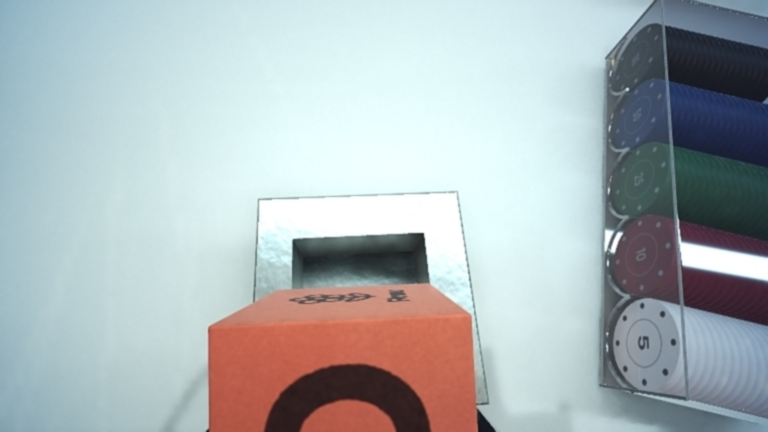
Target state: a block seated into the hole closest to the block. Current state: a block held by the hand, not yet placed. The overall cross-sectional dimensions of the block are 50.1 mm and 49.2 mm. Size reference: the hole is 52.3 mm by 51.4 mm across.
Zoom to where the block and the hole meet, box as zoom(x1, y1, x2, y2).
zoom(180, 92, 520, 432)
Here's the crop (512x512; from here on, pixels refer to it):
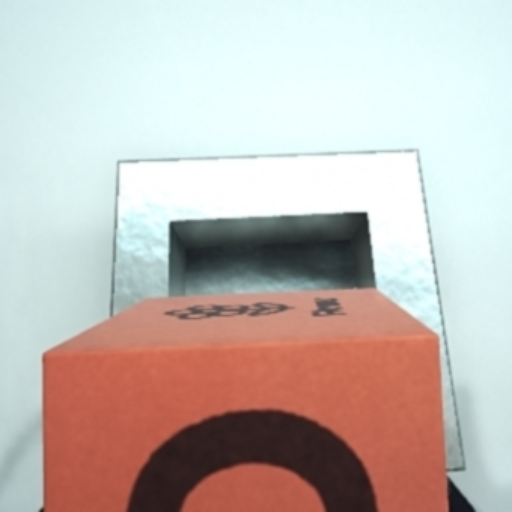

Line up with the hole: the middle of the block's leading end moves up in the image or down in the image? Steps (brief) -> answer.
Lower end at [266, 408], hole at [275, 315]
Gap along the axis ≈ 11.9 mm
Pushed straight in, it lands at [266, 406]
Its miss has a component of 90.9 px down in the image
Scale that way ≈ 4.33 px/mm
Offset = 90.9 / 4.33 = 21.0 mm
Answer: up

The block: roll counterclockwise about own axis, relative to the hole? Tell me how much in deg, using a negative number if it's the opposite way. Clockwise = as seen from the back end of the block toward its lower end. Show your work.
Across its lower end, its midline runs from [148, 414] to [381, 402]
Matched to the hole, that would run from [148, 416] to [381, 400]
So it's rolled about 1° clockwise
Answer: -1

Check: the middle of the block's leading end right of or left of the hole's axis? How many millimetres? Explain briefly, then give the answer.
Lower end at [266, 408], hole at [275, 315]
Gap along the axis ≈ 11.9 mm
Pushed straight in, it lands at [266, 406]
Its miss has a component of 7.1 px left
Scale that way ≈ 4.14 px/mm
Offset = 7.1 / 4.14 = 1.7 mm
Answer: 1.7 mm left

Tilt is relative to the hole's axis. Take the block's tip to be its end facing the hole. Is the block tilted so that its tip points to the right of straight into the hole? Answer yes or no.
yes

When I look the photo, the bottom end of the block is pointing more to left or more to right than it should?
right

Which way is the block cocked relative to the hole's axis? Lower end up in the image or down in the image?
up

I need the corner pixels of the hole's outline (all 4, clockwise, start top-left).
[169, 220], [367, 211], [391, 418], [166, 437]

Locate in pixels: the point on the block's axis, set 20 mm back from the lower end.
[261, 445]

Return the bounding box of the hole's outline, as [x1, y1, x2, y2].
[166, 211, 391, 437]
